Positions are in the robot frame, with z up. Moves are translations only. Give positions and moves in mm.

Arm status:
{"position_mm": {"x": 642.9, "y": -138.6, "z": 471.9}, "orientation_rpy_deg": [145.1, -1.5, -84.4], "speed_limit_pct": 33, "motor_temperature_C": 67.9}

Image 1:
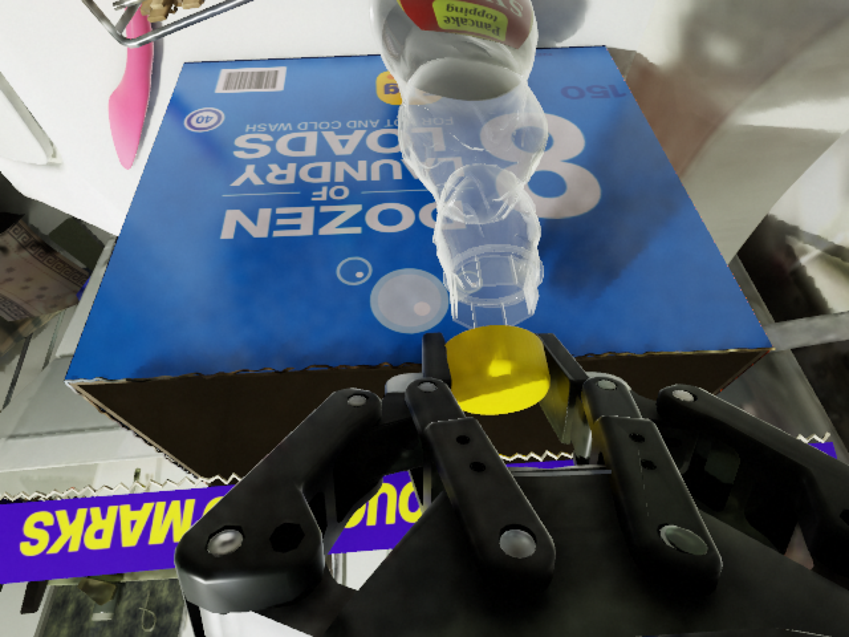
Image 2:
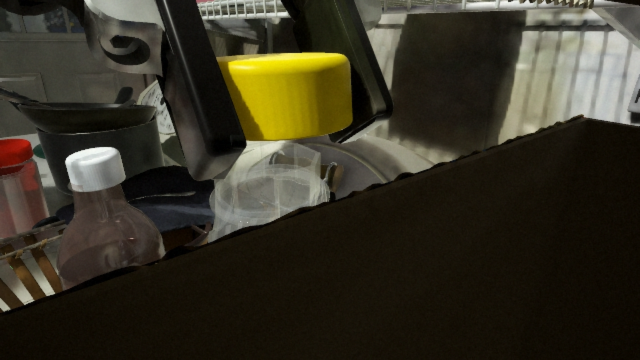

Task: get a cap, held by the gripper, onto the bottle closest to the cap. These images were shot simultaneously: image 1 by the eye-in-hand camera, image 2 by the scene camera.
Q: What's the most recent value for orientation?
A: [145.1, -1.5, -84.4]
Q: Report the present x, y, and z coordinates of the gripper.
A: {"x": 642.9, "y": -138.6, "z": 471.9}
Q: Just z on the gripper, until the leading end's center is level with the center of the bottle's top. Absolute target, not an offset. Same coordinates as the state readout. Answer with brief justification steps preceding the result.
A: Now at {"x": 642.9, "y": -138.6, "z": 471.9}
Move by {"x": 0.0, "y": 0.0, "z": -11.8}
x: 642.9 + 0.0 = 642.9
y: -138.6 + 0.0 = -138.6
z: 471.9 - 11.8 = 460.1
So: {"x": 642.9, "y": -138.6, "z": 460.1}
